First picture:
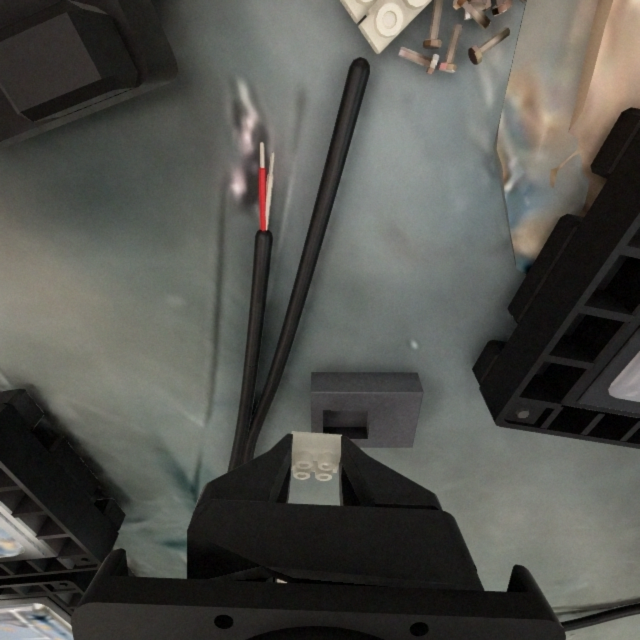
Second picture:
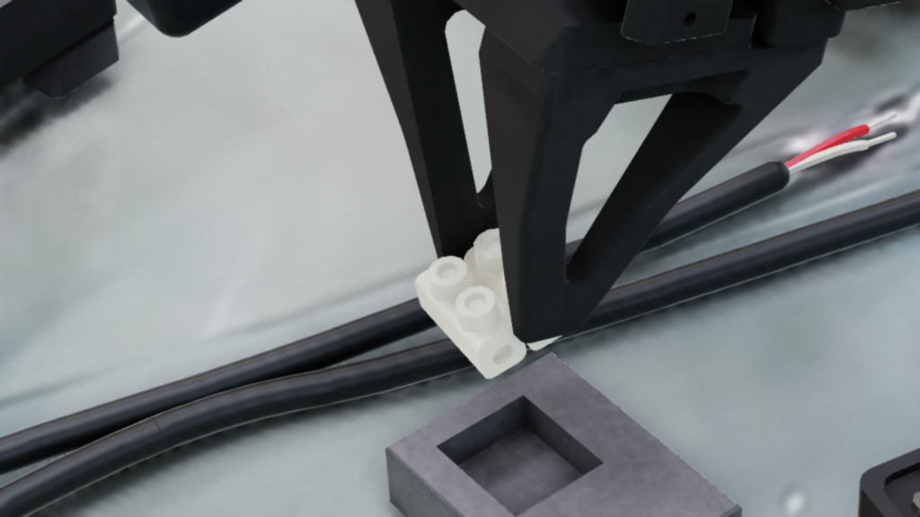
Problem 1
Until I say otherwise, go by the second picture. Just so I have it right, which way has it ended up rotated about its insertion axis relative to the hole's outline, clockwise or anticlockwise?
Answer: Clockwise
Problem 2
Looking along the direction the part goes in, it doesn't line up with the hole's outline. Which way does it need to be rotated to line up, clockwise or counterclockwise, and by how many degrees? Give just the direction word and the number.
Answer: counterclockwise 7
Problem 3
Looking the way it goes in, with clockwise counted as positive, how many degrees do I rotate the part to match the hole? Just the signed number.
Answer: -7
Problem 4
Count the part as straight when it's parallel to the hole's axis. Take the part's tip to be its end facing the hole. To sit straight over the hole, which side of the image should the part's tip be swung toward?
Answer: Left
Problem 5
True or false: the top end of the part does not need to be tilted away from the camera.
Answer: False
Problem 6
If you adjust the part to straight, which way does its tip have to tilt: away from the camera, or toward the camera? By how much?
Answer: Toward the camera, 6 degrees
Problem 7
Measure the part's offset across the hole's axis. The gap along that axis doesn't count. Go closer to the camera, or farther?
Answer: Closer.
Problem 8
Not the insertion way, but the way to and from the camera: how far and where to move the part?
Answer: 18.7 mm closer to the camera
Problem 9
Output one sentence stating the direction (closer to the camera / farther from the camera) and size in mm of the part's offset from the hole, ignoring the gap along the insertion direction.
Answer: The part is 18.7 mm farther from the camera.
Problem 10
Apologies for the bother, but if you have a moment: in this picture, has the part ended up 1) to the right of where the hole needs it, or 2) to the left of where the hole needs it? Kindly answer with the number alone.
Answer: 2
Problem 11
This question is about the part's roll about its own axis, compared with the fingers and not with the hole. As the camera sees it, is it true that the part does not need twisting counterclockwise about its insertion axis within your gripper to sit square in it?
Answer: No
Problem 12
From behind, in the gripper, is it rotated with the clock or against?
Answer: with
